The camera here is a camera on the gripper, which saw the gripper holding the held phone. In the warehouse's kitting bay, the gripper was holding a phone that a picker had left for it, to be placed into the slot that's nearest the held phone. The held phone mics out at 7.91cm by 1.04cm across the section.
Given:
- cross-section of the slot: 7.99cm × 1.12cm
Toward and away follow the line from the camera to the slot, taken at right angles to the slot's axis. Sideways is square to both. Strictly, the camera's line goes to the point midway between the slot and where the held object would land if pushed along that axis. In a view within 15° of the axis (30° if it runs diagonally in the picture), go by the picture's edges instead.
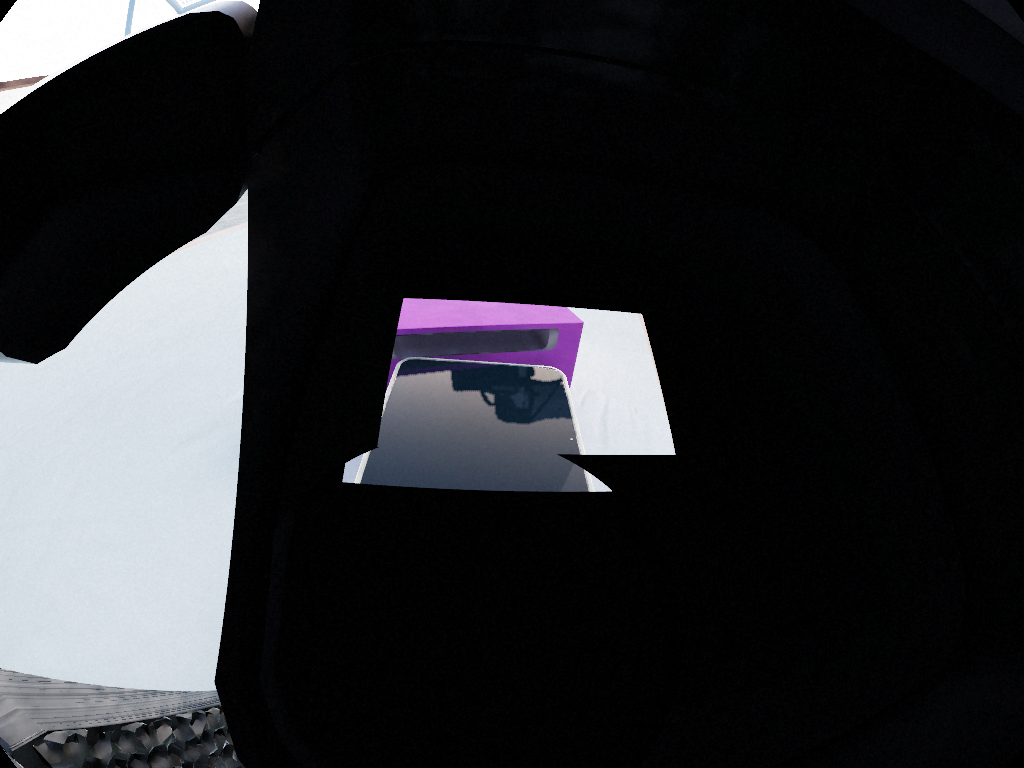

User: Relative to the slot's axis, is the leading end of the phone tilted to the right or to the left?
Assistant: right
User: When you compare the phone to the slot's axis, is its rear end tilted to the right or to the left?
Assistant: left
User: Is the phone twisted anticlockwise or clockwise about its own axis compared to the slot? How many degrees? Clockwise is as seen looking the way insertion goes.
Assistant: anticlockwise, 1 deg
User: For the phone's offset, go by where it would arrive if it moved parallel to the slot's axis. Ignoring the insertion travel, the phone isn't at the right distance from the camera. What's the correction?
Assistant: Bring it closer to the camera.
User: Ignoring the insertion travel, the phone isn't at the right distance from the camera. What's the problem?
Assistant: It's too far from the camera.
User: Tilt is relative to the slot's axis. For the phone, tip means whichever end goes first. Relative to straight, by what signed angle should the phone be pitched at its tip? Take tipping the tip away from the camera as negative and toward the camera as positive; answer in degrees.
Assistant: +7°
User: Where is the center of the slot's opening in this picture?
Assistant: (474, 342)
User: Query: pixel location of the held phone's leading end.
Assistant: (481, 369)
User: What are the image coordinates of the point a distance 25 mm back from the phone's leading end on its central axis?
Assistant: (479, 399)
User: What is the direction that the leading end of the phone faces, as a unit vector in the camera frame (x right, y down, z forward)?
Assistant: [-0.03, -0.54, 0.84]
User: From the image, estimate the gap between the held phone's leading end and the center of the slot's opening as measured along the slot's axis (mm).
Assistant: 12.8 mm
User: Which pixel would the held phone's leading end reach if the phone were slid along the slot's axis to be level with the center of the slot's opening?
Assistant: (474, 356)
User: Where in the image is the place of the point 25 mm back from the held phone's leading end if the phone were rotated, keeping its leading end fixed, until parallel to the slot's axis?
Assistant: (496, 397)
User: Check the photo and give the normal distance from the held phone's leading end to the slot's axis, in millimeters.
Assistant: 7.8 mm
